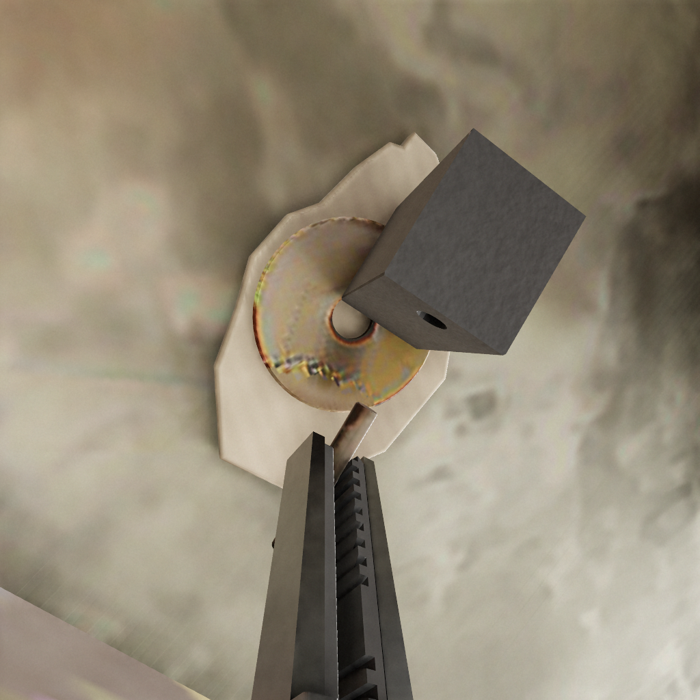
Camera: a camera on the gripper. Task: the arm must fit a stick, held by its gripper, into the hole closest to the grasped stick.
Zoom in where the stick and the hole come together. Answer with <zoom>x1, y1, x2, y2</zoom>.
<zoom>260, 280, 520, 540</zoom>
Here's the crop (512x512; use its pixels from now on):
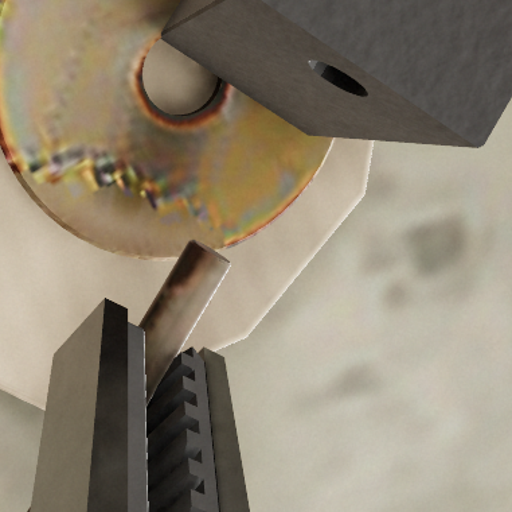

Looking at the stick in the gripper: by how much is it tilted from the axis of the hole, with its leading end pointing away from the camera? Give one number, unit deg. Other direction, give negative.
-5

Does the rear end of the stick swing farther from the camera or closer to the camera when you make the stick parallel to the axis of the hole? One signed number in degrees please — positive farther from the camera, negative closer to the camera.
-5

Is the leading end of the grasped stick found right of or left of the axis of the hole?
left

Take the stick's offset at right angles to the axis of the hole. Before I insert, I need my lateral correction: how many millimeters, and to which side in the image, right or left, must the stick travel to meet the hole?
2.5 mm, right

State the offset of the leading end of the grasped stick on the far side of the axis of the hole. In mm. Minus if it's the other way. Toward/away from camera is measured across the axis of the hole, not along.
5.0

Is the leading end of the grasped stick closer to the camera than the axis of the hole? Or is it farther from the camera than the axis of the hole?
farther
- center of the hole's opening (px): (337, 78)
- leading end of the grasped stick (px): (211, 250)
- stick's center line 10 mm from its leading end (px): (172, 315)
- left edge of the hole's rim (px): (308, 61)
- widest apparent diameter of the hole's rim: 69 px
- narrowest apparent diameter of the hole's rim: 16 px
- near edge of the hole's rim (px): (342, 71)
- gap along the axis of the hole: 27.3 mm
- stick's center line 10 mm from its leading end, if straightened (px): (171, 316)
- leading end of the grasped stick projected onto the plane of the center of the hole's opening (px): (316, 76)
